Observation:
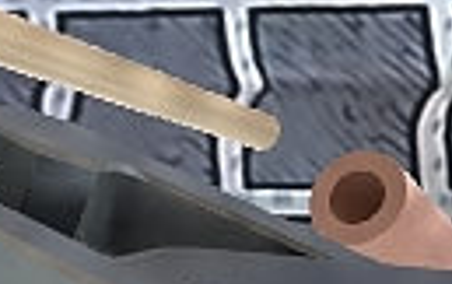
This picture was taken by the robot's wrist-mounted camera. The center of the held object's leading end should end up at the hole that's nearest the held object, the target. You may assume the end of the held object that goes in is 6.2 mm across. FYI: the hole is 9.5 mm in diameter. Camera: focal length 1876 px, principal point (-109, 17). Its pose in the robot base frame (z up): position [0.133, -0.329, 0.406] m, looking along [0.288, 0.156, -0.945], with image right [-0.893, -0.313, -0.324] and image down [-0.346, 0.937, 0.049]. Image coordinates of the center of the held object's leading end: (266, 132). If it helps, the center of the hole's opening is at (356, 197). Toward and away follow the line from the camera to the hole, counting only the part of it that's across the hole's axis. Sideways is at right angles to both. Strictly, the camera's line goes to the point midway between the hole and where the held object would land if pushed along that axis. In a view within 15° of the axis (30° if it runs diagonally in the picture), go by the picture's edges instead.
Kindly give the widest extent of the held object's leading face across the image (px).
36 px

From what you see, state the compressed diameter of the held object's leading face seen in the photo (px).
32 px

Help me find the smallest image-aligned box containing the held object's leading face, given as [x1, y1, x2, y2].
[249, 115, 282, 150]

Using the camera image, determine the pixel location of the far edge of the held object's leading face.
(253, 121)

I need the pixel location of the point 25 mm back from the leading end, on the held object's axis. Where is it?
(190, 105)

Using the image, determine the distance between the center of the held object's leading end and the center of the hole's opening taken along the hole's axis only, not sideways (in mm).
18.6 mm

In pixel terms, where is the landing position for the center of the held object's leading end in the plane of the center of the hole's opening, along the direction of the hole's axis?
(315, 181)

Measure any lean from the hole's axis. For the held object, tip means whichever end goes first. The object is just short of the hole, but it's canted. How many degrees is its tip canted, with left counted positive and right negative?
-12°

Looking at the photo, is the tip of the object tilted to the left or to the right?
To the right.

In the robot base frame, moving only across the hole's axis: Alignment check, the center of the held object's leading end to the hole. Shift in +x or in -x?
-x

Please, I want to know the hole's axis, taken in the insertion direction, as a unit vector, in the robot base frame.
[-0.48, 0.37, -0.79]

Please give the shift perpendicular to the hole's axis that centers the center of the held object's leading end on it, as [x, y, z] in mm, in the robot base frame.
[-7.2, -0.8, 4.1]

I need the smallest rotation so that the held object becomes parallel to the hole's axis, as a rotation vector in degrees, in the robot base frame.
[14, 8, -5]

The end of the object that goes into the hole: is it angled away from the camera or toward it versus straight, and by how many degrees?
Away from the camera, 12°

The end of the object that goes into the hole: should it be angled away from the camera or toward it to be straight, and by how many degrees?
Toward the camera, 12°

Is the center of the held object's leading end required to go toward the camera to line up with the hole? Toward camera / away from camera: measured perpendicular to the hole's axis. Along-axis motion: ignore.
Yes

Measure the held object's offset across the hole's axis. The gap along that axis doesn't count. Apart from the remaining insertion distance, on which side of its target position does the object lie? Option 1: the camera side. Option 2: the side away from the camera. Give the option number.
2

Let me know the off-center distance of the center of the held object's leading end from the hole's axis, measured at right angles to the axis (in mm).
8.3 mm
